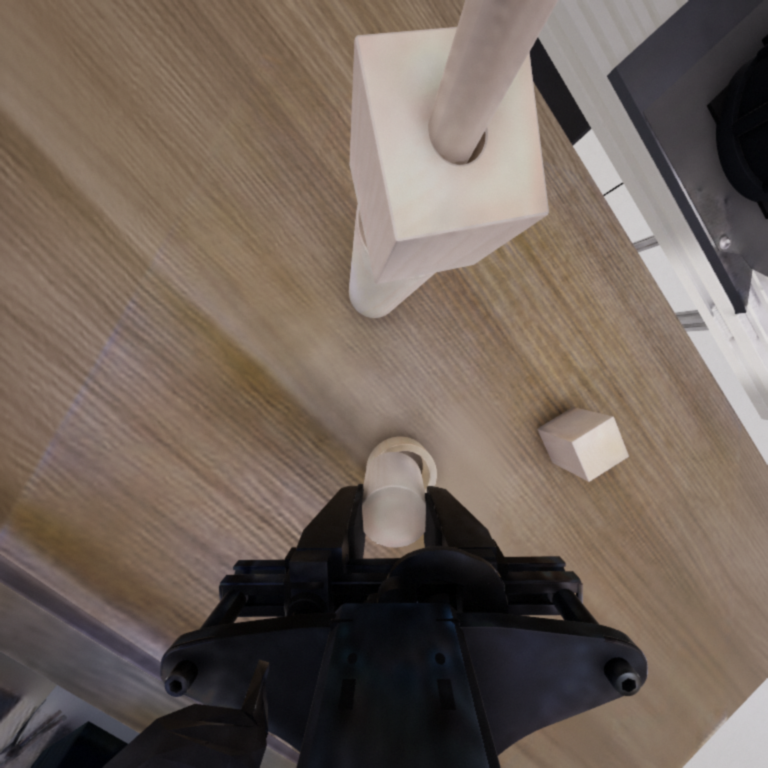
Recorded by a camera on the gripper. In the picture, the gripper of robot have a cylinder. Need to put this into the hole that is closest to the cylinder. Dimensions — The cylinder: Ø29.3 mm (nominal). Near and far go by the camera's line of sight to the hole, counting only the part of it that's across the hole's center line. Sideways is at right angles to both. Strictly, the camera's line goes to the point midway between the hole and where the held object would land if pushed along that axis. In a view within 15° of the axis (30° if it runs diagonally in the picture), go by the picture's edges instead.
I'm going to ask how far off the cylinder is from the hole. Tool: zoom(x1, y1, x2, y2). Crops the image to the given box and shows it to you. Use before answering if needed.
zoom(310, 380, 470, 540)
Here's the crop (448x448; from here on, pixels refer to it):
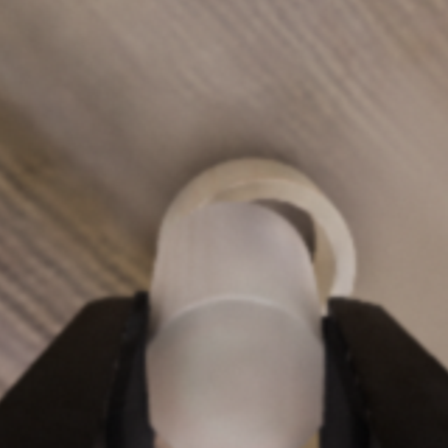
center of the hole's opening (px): (261, 274)
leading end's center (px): (233, 273)
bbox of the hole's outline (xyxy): [185, 199, 336, 347]
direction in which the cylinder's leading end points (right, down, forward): [0.02, -0.20, 0.98]
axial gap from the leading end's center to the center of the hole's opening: 18 mm
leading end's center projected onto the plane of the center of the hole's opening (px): (217, 235)
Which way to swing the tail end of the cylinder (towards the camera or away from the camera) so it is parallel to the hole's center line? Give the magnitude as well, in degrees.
0.9° towards
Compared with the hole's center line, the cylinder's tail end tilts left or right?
left
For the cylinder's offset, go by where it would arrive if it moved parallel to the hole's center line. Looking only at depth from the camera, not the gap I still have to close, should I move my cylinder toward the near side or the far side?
Toward the far side.
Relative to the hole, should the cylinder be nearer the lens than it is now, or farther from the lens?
Farther
